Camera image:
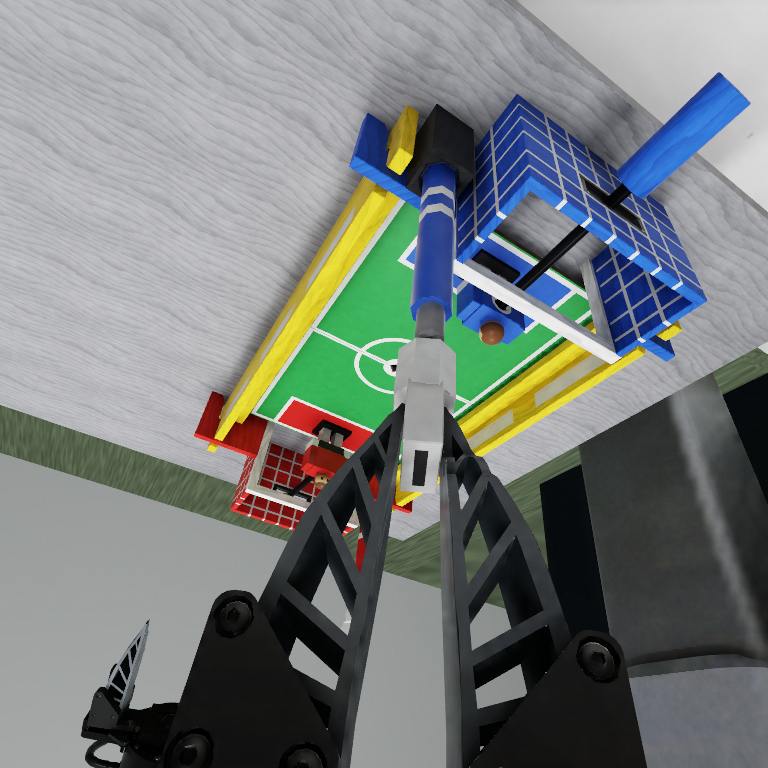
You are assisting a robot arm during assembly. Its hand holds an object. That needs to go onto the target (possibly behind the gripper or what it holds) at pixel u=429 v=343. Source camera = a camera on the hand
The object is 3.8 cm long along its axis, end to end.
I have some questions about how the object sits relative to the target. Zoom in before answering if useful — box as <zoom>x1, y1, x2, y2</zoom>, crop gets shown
<zoom>350, 290, 510, 450</zoom>
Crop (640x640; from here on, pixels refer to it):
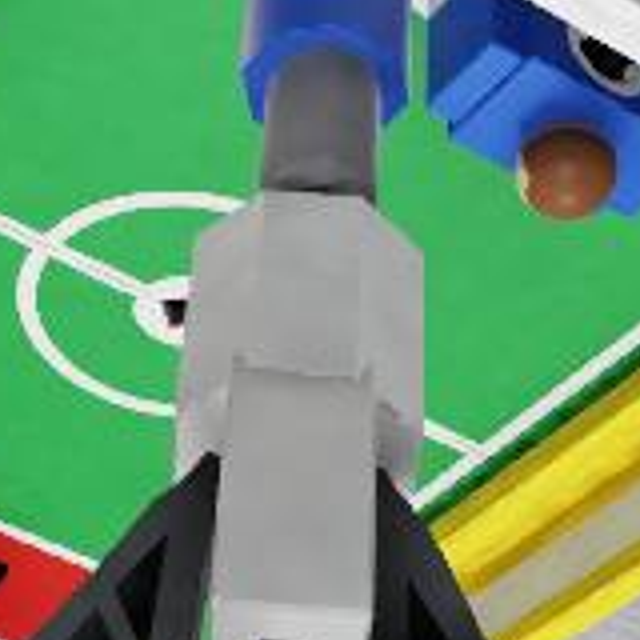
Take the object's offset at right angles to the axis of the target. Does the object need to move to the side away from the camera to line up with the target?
No
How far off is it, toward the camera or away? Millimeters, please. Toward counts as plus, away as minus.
-4.0 mm
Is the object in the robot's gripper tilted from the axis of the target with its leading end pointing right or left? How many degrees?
0°
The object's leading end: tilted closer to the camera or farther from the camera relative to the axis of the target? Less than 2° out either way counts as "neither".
farther
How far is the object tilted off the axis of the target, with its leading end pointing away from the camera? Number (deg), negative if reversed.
5
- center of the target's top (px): (316, 214)
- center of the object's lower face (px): (305, 277)
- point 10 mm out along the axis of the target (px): (310, 320)
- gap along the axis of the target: 2.4 mm
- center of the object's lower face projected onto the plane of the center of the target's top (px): (307, 253)
